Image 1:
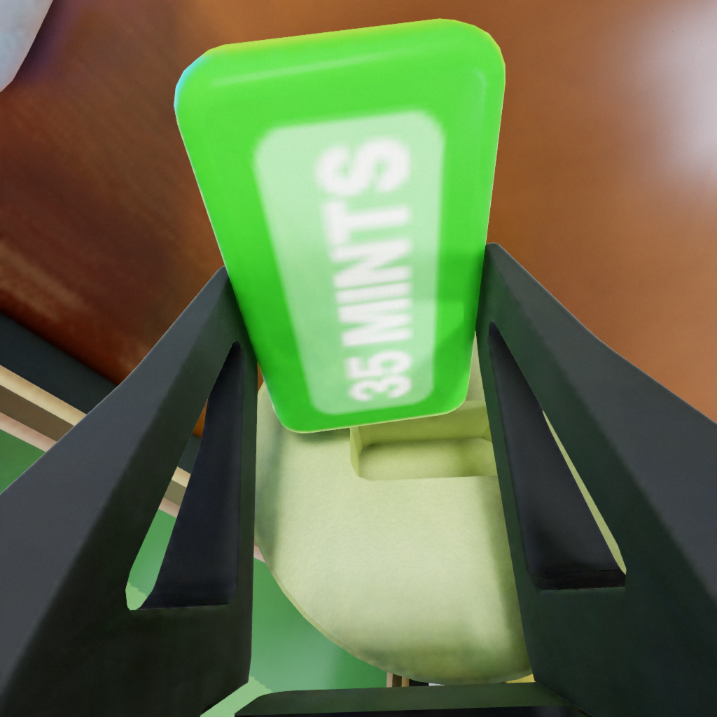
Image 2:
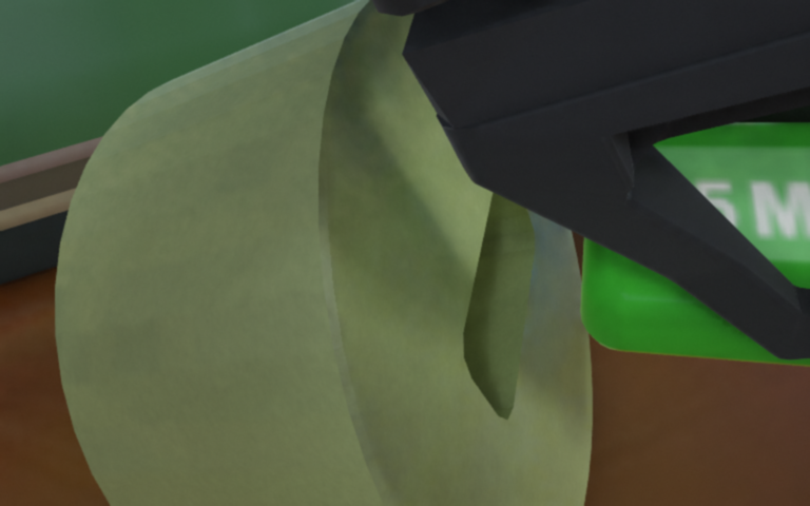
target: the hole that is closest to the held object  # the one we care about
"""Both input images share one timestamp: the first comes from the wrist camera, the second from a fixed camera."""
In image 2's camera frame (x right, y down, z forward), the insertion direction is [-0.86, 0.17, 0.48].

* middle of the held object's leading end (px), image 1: (371, 402)
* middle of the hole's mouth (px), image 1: (438, 438)
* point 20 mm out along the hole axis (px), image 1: (446, 413)
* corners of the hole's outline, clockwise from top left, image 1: (349, 407), (521, 398), (538, 473), (350, 481)
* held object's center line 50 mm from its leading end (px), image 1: (353, 229)
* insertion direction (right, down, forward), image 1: [0.07, 0.48, 0.88]
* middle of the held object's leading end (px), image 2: (584, 229)
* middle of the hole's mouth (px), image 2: (504, 283)
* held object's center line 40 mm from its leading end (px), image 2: (800, 237)
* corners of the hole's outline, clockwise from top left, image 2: (500, 156), (537, 231), (510, 432), (457, 358)
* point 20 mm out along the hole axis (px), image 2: (610, 266)
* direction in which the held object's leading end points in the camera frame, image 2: [-0.97, -0.05, 0.26]
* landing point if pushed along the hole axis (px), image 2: (527, 240)
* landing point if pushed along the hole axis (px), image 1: (373, 418)
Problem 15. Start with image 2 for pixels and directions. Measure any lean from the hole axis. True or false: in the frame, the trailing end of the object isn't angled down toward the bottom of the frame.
False
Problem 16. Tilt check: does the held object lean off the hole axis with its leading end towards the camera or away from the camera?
towards
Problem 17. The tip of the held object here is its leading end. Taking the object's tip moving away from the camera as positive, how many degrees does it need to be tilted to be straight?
14°
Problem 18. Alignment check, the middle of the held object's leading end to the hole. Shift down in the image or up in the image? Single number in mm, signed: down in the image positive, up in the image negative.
7.8
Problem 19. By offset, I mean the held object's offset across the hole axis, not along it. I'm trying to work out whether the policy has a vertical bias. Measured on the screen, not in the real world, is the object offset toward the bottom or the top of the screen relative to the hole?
Top
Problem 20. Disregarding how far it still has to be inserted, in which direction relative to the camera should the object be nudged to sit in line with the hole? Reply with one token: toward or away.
toward
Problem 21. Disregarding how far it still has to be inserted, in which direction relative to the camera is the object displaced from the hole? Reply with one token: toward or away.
away
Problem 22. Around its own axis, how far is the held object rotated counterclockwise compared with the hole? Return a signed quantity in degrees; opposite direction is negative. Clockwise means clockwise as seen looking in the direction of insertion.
6
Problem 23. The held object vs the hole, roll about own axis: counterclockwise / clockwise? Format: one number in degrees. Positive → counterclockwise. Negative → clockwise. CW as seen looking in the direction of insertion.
6
